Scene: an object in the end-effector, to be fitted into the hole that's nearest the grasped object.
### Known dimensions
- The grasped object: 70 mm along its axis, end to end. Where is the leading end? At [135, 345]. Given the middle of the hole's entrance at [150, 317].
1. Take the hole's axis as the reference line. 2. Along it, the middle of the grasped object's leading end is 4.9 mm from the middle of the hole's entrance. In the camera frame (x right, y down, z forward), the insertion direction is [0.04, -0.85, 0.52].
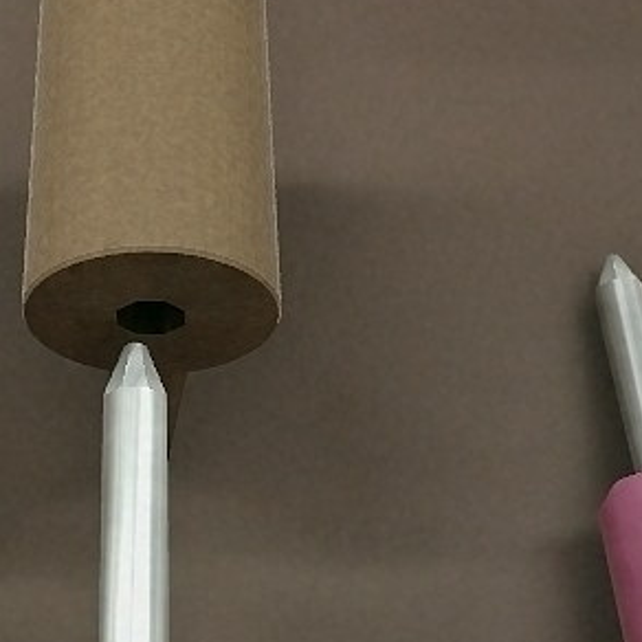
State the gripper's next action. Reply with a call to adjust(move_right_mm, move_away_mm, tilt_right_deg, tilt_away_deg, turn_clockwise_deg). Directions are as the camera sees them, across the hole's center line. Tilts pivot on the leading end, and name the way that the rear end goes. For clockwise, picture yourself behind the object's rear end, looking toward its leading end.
adjust(1.8, 2.2, 0, 1, 0)
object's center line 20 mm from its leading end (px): [134, 511]
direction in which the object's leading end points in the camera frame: [0.03, -0.85, 0.53]
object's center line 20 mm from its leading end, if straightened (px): [133, 512]
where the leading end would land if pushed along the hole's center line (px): [135, 308]
